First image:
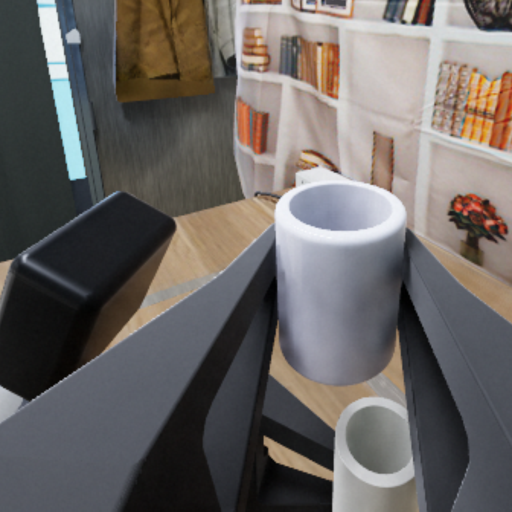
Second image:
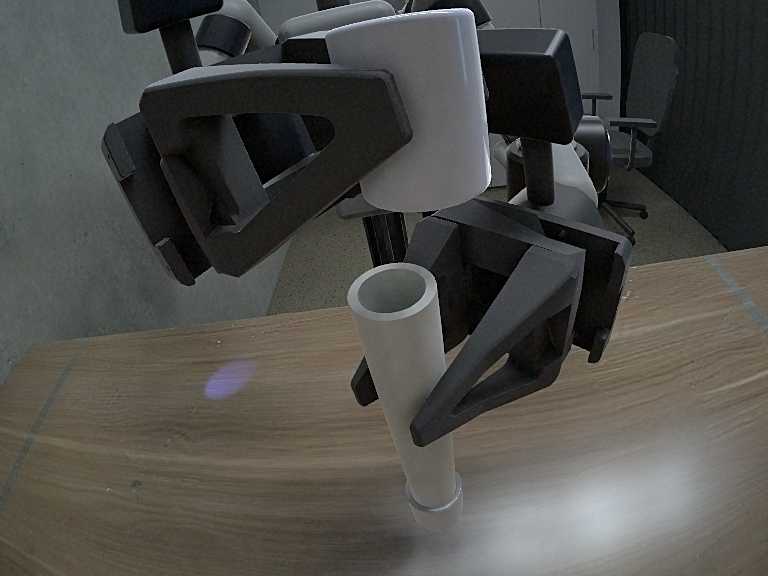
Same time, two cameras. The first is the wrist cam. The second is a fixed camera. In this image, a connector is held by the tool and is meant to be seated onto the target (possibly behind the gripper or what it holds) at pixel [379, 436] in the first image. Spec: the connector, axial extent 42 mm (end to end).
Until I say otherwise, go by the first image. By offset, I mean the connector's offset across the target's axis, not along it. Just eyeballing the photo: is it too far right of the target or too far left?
It's too far left.

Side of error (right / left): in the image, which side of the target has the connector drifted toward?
Left

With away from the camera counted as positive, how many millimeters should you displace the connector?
-6 mm

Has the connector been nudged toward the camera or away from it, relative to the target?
Away from it
